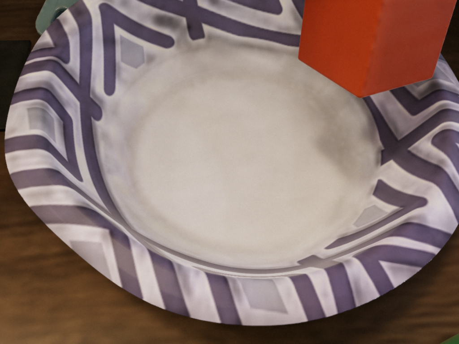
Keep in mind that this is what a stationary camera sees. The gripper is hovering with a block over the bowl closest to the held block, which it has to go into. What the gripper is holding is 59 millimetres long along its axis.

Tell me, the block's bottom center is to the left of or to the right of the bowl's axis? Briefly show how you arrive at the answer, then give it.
Bottom at x=362, y=69, bowl at x=248, y=89
Gap along the axis ≈ 12.8 mm
Pushed straight in, it lands at x=351, y=97
Its miss has a component of 101.0 px to the right
Scale that way ≈ 3.04 px/mm
Offset = 101.0 / 3.04 = 33.2 mm
So: right
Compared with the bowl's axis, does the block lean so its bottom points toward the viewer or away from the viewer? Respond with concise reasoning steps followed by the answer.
If it were straight, the block would be seen about 48° from end-on
It's seen about 66° from end-on
Its top leans 66 - 48 = 18° away from the viewer, so its bottom points toward the viewer
So: toward
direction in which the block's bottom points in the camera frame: [-0.03, 0.80, 0.60]
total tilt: 20°
